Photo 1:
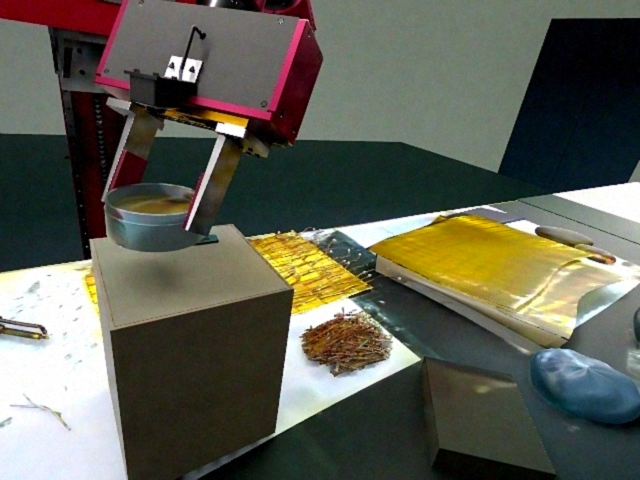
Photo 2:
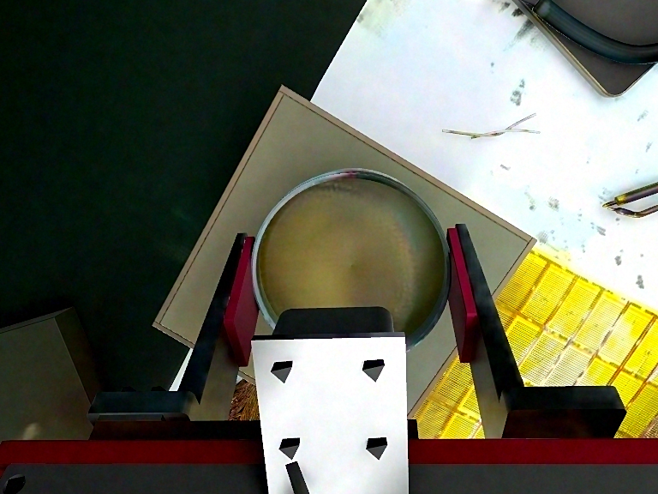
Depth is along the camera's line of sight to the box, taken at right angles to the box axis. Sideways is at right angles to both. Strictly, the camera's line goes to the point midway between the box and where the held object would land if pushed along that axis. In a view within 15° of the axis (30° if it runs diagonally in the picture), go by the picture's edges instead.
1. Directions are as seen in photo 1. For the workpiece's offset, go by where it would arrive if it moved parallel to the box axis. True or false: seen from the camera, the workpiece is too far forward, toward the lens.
True
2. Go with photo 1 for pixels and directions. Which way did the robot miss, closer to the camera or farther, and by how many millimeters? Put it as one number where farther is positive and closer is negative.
-8.5 mm
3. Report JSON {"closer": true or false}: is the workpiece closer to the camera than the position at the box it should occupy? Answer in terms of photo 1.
{"closer": true}
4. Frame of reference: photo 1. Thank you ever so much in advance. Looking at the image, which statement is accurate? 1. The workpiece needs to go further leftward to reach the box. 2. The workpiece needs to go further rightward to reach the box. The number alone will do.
2
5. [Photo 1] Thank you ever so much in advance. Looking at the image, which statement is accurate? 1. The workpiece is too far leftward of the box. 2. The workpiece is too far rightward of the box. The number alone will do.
1
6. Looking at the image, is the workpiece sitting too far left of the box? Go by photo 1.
Yes
